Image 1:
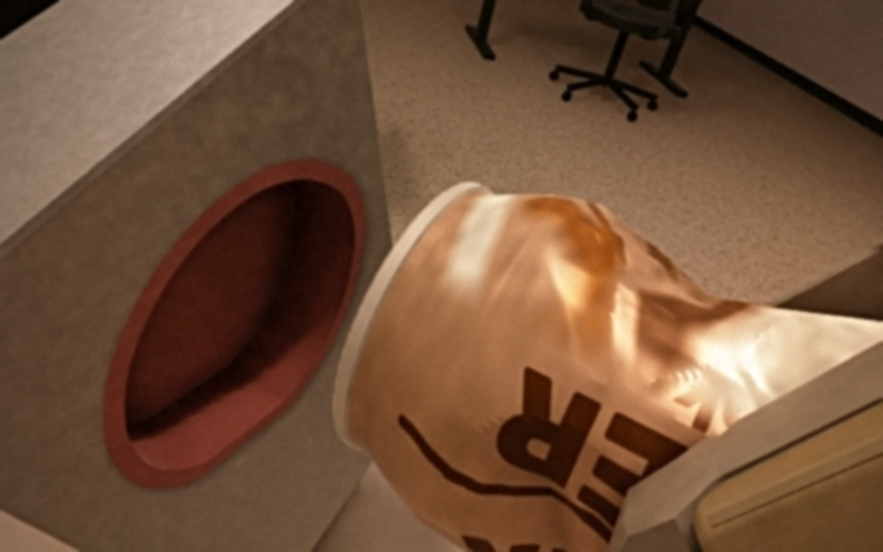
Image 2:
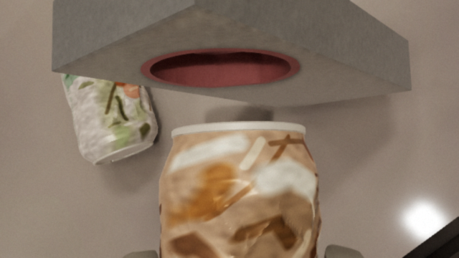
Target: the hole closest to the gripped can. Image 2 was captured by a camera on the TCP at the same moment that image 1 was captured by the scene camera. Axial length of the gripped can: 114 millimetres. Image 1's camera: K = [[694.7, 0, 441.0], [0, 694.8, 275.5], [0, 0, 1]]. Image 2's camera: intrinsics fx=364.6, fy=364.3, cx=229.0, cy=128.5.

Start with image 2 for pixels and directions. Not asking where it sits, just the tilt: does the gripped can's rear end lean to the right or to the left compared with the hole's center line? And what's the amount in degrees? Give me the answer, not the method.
0°
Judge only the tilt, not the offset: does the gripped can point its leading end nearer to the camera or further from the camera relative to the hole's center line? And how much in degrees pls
1° further
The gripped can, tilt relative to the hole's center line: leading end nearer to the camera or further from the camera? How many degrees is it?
1° further
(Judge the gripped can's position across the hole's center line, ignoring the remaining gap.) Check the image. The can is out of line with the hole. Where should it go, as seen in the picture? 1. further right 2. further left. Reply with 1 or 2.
2
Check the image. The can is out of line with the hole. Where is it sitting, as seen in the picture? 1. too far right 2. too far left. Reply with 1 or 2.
1
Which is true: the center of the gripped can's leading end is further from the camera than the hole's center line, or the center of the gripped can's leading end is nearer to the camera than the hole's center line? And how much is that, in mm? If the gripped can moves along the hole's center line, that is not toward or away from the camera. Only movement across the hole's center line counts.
15.9 mm nearer
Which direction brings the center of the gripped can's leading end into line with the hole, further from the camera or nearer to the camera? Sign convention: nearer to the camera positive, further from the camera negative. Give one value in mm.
-15.9
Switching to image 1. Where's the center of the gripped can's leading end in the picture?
(417, 314)
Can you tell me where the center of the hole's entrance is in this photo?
(258, 326)
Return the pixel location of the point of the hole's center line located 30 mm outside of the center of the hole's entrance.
(379, 398)
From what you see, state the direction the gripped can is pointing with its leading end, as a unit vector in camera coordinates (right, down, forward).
[-0.86, -0.41, 0.32]
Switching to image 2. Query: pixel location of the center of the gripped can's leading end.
(238, 129)
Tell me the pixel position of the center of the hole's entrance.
(221, 72)
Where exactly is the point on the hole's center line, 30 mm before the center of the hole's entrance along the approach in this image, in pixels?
(222, 136)
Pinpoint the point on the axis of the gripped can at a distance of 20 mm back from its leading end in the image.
(239, 178)
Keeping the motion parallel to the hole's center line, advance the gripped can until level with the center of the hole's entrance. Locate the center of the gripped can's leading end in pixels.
(236, 62)
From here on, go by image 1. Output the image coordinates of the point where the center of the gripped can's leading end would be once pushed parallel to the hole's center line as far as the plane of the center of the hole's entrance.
(301, 252)
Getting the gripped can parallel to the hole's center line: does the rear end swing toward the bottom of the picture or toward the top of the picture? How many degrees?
1° down
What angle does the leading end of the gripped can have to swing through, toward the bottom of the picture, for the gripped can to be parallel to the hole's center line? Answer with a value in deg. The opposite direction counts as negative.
-1
